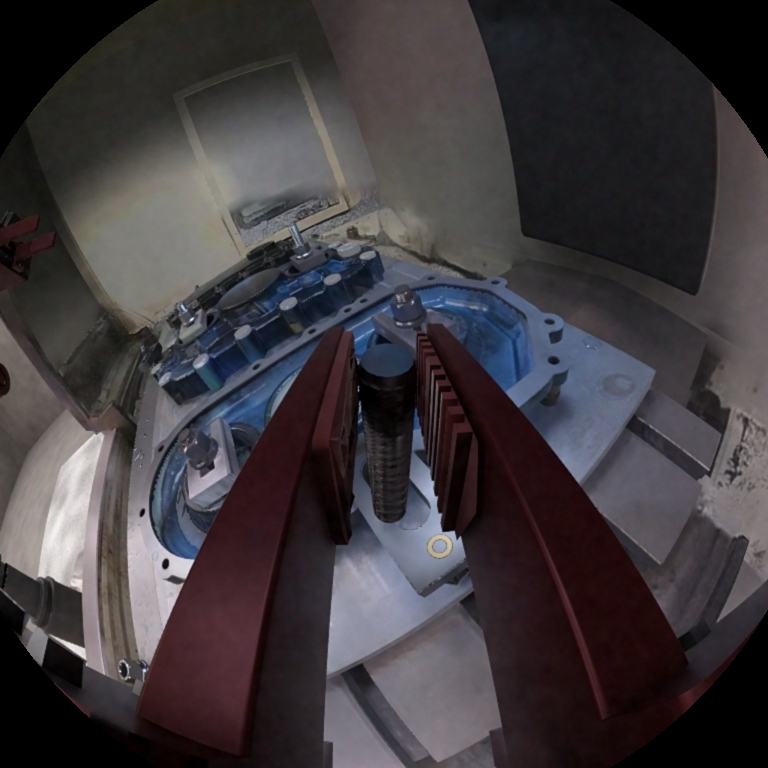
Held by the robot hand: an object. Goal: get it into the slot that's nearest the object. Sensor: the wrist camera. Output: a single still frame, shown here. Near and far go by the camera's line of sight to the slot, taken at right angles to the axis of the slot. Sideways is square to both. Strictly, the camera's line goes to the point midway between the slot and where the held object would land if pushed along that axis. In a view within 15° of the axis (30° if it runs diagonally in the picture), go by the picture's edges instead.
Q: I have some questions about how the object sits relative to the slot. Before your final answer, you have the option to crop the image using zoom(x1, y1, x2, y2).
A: zoom(290, 360, 550, 620)
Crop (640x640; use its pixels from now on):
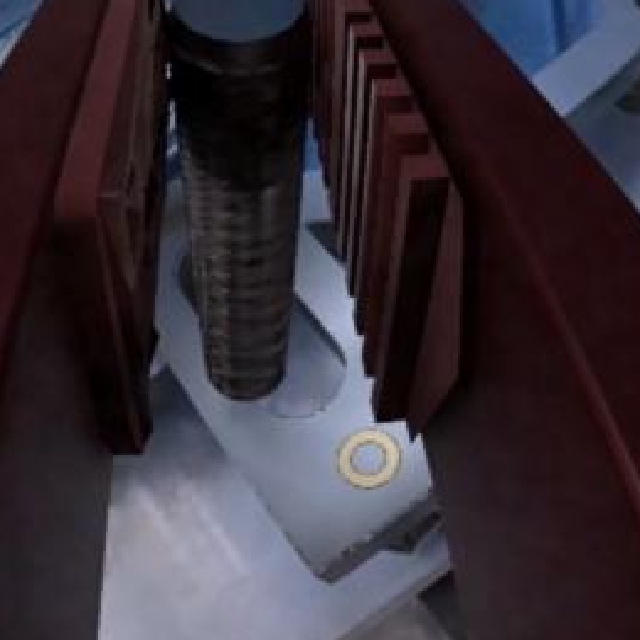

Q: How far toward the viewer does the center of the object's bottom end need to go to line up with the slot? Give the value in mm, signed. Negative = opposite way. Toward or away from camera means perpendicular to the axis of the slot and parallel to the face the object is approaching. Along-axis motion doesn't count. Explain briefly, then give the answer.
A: Bottom at (245, 364), slot at (256, 317)
Gap along the axis ≈ 7.6 mm
Pushed straight in, it lands at (256, 379)
Its miss has a component of 51.8 px toward the viewer
Scale that way ≈ 4.44 px/mm
Offset = 51.8 / 4.44 = 11.7 mm
Final answer: -11.7

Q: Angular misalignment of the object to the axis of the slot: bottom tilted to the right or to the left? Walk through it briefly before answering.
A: Bottom at (245, 364)
50 mm back along its center line: (243, 210)
If it were straight, that would be at (145, 220)
The difference has a component of 87.3 px to the right
At about 7.68 px/mm, that's 87.3 / 7.68 = 11.4 mm
Its top leans asin(11.4 / 50) = 13° that way, so its bottom points to the left
Final answer: Left
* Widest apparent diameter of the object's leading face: 81 px
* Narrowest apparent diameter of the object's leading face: 72 px
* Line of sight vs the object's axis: 23°
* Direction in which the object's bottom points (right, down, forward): [0.02, 0.73, 0.69]
